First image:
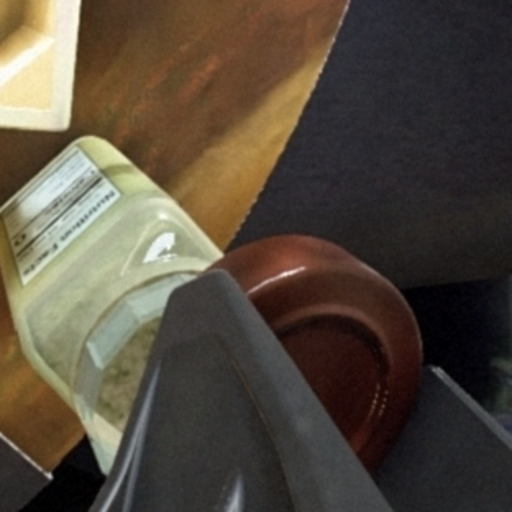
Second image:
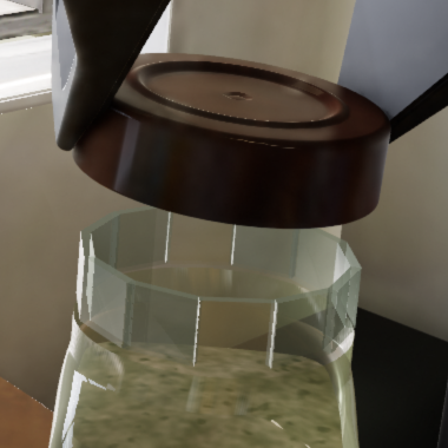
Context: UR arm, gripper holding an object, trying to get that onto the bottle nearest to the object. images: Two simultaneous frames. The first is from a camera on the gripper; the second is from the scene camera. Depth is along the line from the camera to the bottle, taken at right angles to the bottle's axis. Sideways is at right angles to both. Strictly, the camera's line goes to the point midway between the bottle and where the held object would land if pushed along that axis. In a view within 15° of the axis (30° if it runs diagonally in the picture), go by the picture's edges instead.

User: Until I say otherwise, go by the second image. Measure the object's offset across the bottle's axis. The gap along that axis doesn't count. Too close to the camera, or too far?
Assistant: Too far.
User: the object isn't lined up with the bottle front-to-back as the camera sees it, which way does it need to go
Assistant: forward, toward the camera
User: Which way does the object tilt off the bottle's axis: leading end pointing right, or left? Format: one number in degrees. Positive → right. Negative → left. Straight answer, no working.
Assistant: -4
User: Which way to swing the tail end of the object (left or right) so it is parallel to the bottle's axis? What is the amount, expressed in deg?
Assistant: left, 4 deg
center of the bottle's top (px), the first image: x=196, y=398
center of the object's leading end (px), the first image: x=270, y=361
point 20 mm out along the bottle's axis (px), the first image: x=241, y=468
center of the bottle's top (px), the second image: x=219, y=249
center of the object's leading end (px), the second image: x=224, y=173
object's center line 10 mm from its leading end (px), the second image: x=235, y=107
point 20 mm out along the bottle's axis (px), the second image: x=231, y=109
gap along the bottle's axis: 6.6 mm
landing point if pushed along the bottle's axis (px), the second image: x=220, y=216
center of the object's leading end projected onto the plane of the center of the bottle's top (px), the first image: x=254, y=343
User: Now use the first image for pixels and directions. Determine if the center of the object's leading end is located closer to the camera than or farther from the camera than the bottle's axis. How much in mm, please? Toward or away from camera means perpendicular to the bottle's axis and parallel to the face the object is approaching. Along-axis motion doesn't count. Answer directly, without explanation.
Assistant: closer, 1.2 mm
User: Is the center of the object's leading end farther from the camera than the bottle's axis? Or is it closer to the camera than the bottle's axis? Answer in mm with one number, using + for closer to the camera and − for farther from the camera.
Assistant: 1.2
